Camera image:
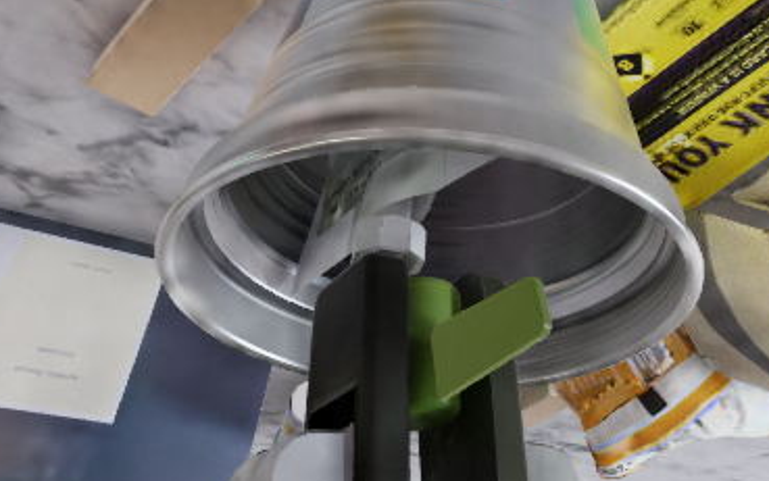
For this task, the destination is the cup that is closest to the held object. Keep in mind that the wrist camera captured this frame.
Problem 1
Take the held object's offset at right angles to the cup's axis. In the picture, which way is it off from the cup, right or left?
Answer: left

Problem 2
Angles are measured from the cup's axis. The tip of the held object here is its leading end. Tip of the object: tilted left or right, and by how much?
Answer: Left by 10°

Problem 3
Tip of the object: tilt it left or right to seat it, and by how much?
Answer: Right by 10°

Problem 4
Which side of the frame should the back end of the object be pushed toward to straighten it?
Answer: Left

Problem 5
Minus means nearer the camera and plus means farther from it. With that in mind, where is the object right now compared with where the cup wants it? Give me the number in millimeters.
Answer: -6 mm

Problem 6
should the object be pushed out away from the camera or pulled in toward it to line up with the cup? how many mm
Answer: pushed out away from the camera, 6 mm

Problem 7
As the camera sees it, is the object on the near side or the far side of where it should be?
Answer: the near side
